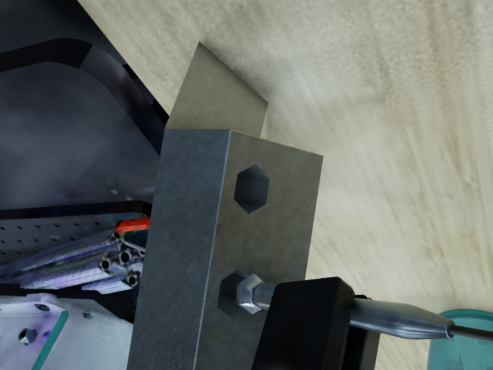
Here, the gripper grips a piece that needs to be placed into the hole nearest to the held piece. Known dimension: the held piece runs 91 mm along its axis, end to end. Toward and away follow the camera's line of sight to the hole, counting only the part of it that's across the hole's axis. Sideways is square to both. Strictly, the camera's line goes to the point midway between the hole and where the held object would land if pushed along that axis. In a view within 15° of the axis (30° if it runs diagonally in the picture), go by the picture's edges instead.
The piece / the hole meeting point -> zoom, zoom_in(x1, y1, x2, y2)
zoom_in(180, 230, 300, 350)
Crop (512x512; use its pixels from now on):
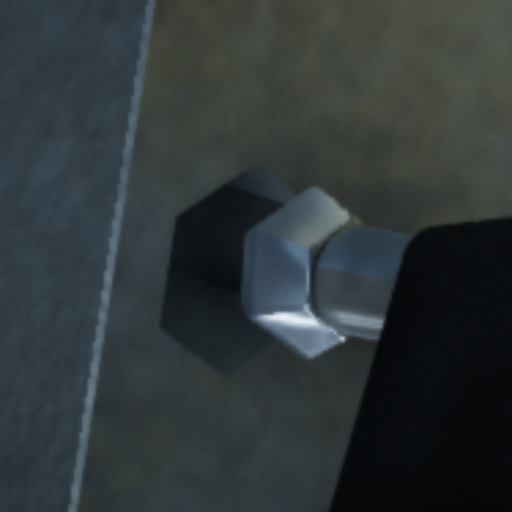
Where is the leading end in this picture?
[284, 267]
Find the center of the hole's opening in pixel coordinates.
[241, 269]
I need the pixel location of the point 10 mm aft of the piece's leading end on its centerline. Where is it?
[372, 283]
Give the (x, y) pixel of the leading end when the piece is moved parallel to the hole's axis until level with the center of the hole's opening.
[224, 245]
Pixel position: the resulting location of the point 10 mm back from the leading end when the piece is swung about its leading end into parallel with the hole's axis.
[381, 302]
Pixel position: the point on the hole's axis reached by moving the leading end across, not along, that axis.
[301, 291]
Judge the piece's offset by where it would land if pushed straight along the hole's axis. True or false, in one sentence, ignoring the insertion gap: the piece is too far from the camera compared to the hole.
False, it is not too far from the camera.
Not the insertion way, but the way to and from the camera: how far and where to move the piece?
3 mm farther from the camera
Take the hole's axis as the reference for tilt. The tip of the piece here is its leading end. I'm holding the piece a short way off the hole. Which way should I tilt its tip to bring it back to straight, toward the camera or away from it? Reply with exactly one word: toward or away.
toward
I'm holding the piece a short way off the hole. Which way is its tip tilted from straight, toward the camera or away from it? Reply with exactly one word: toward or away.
away
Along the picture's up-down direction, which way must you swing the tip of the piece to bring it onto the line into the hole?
Upward
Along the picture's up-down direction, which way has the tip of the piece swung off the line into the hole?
Downward
